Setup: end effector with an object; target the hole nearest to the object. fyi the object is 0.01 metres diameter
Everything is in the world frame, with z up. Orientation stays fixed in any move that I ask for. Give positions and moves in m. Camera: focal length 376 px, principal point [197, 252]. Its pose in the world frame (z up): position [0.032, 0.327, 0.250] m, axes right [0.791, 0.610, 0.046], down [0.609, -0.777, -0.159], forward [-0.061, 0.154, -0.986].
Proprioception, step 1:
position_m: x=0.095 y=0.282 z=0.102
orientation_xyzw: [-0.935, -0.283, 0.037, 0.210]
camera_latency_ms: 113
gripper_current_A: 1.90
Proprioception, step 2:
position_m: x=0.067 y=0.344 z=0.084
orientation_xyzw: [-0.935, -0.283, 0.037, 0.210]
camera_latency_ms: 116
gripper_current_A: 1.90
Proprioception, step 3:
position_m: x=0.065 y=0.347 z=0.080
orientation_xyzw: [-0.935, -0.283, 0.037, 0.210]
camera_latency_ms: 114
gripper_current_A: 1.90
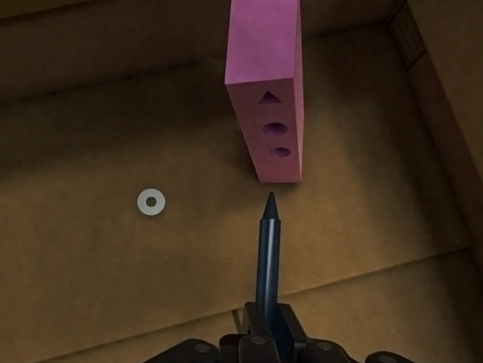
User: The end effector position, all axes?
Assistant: x=0.065 y=0.347 z=0.080
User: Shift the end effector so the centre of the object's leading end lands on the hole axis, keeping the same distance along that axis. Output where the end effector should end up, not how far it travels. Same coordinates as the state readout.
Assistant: x=0.064 y=0.346 z=0.084
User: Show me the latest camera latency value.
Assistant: 114 ms
